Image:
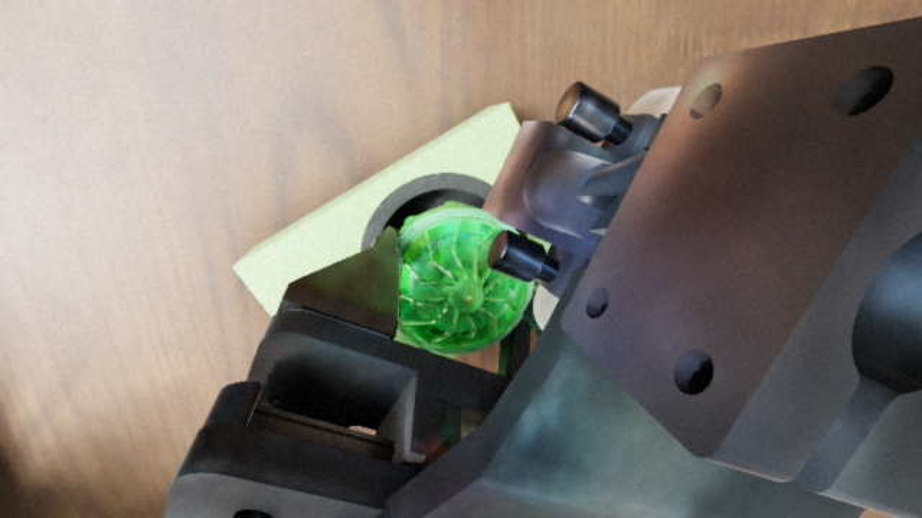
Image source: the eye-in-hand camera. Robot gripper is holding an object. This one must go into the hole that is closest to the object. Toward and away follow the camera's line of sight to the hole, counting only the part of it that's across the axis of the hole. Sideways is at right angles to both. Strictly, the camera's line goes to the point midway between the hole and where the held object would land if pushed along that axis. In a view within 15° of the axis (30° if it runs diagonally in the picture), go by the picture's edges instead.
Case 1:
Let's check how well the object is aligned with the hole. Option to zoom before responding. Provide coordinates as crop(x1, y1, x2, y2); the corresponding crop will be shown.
crop(270, 80, 560, 370)
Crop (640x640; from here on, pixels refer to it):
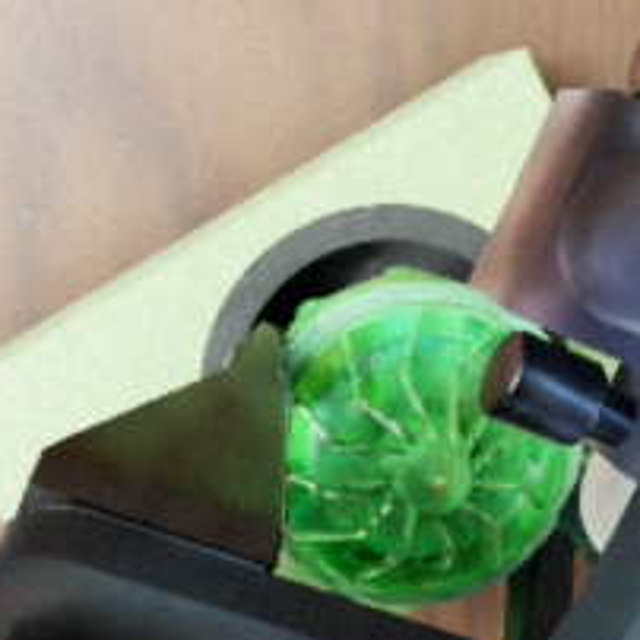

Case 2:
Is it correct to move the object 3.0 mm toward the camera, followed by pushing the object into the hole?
Yes. It's already straight, so go ahead.
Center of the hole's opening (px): (390, 393)
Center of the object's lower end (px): (399, 411)
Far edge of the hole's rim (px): (449, 519)
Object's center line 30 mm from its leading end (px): (432, 471)
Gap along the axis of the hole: 2.1 mm
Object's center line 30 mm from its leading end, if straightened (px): (428, 472)
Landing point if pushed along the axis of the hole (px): (397, 407)
